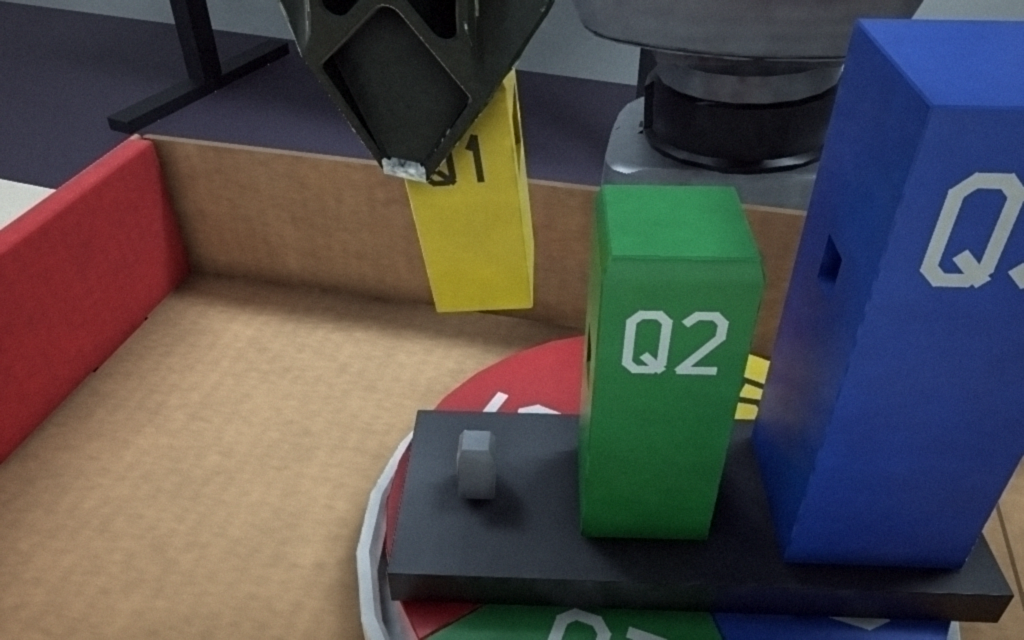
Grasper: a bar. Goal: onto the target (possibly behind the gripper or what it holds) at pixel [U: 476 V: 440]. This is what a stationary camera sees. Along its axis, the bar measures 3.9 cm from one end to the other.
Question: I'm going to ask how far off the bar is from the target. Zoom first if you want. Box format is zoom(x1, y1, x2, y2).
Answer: zoom(210, 10, 810, 610)
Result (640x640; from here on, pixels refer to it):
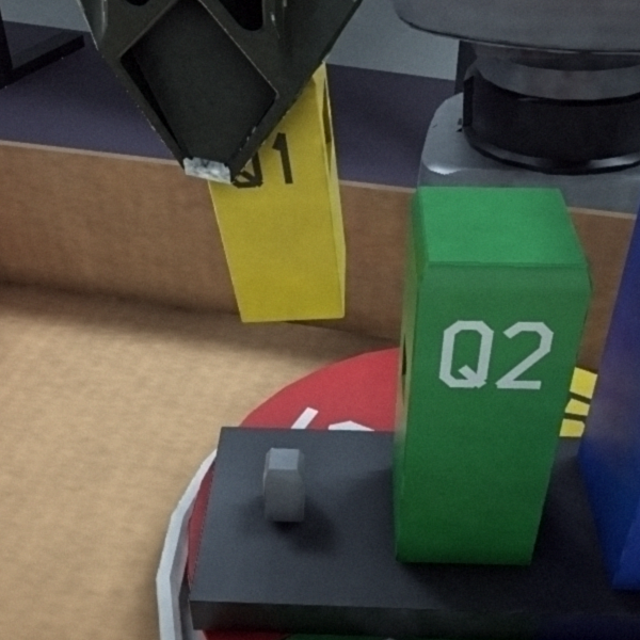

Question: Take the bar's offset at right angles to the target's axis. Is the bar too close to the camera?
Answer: Yes.

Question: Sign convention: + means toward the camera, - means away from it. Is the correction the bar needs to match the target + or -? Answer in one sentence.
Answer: The correction is -.

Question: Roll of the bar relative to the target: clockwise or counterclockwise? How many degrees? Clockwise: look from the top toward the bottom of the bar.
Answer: 0°

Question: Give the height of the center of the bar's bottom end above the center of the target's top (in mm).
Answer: 35.7

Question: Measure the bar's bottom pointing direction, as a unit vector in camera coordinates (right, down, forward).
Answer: [0.10, 0.68, 0.73]

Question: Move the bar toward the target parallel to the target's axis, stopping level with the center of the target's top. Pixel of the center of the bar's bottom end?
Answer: [299, 462]

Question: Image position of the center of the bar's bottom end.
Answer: [295, 285]

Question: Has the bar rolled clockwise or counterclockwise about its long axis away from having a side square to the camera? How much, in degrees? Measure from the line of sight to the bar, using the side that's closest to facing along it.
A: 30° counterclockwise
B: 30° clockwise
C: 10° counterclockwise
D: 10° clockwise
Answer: D

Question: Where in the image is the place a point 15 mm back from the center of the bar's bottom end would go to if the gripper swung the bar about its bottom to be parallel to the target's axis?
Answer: [293, 191]

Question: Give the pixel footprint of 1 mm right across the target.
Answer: 6.0

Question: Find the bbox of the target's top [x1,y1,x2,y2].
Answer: [264, 445, 302, 471]

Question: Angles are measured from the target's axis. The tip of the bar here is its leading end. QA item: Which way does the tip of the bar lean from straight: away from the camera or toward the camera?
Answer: The tip leans 9° away from the camera.

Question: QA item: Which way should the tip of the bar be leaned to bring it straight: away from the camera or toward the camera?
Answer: The tip should be leaned 9° toward the camera.

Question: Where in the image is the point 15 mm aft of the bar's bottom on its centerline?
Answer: [281, 202]

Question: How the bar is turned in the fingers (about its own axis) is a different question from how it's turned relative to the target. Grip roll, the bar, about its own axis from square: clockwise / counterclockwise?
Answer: counterclockwise

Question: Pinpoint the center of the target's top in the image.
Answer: [283, 458]

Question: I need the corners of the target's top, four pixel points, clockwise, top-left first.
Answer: [268, 445], [302, 446], [299, 471], [264, 470]

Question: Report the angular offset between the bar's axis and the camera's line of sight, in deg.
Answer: 46
